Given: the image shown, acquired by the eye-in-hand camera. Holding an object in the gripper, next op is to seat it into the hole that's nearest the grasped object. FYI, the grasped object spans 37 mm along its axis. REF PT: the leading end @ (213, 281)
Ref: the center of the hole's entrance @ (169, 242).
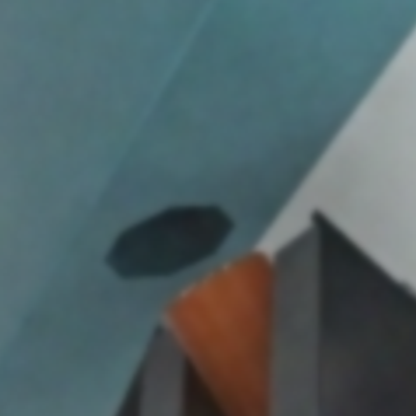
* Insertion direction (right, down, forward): [-0.35, -0.84, 0.42]
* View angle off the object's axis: 83.1°
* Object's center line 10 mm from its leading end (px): (265, 362)
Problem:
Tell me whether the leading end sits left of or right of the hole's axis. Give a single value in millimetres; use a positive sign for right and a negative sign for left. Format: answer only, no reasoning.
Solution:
+3.0
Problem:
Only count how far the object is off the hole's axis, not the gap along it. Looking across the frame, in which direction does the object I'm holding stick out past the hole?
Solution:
To the right.
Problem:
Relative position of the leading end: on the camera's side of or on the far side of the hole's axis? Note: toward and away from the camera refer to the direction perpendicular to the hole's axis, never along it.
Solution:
Camera's side
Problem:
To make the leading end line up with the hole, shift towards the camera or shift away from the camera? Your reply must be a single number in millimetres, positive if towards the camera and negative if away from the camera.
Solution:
-9.6
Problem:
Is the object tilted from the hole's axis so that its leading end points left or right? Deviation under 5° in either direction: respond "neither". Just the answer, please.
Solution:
Left
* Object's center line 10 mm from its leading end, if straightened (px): (245, 364)
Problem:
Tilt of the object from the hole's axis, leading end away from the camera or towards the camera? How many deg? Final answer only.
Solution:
19.1° towards
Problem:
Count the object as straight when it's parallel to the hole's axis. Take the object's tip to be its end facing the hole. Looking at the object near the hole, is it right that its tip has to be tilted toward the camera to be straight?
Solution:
No
